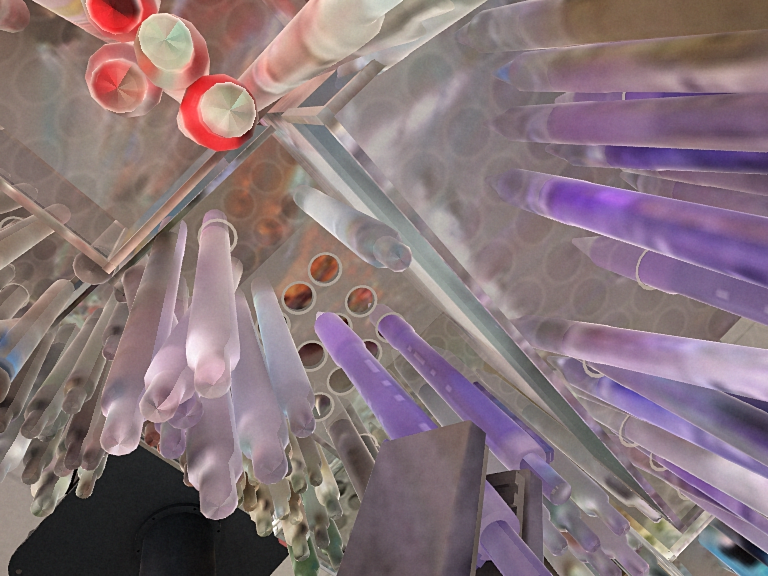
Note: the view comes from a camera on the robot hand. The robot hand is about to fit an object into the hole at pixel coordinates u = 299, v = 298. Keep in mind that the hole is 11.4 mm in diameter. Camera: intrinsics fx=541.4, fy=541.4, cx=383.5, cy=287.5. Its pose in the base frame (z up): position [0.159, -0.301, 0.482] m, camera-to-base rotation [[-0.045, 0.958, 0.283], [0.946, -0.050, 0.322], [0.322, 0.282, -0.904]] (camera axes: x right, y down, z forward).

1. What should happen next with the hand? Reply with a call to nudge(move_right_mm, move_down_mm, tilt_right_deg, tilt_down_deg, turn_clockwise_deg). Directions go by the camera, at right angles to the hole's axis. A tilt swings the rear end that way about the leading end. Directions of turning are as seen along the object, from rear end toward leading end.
nudge(-7.0, -6.7, -1, 2, 0)
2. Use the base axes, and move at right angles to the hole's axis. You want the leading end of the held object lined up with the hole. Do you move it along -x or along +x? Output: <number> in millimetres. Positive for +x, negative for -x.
-6.3
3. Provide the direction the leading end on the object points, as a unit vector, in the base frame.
[0.04, -0.01, -1.00]
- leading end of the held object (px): (318, 313)
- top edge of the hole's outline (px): (298, 283)
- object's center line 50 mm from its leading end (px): (354, 359)
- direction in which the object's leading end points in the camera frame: [-0.34, -0.24, 0.91]
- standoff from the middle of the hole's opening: 1.4 mm
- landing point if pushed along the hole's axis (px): (317, 312)
